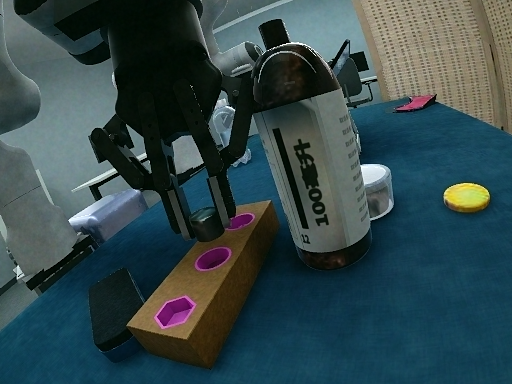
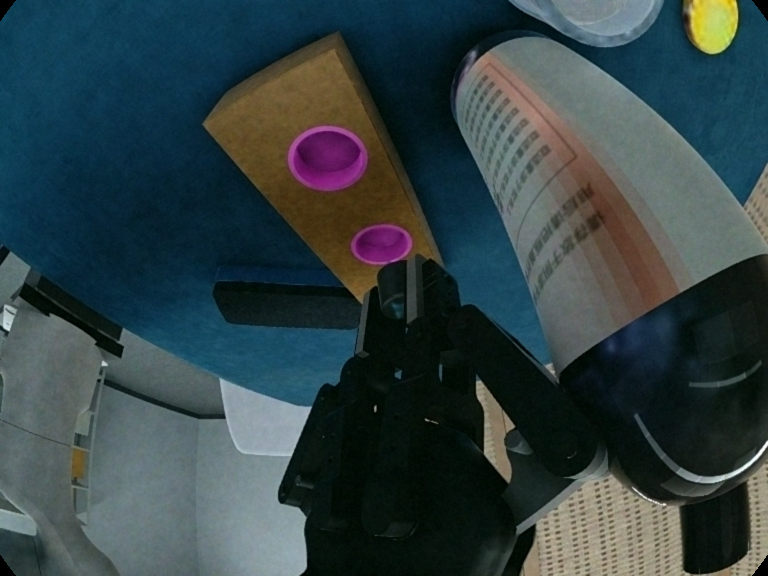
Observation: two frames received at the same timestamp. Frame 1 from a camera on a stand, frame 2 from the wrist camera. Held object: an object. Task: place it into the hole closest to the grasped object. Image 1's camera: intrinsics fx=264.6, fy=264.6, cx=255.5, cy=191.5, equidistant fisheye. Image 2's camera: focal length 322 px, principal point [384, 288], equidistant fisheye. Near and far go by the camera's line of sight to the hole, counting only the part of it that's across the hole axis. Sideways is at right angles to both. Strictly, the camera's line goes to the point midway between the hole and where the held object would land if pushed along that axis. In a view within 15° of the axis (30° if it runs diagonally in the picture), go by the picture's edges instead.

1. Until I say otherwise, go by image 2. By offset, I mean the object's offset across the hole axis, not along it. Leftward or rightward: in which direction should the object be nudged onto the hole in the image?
Leftward
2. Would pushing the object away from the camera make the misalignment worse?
No
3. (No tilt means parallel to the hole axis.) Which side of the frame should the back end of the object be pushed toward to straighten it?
Left
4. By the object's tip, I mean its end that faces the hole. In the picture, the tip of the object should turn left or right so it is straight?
right
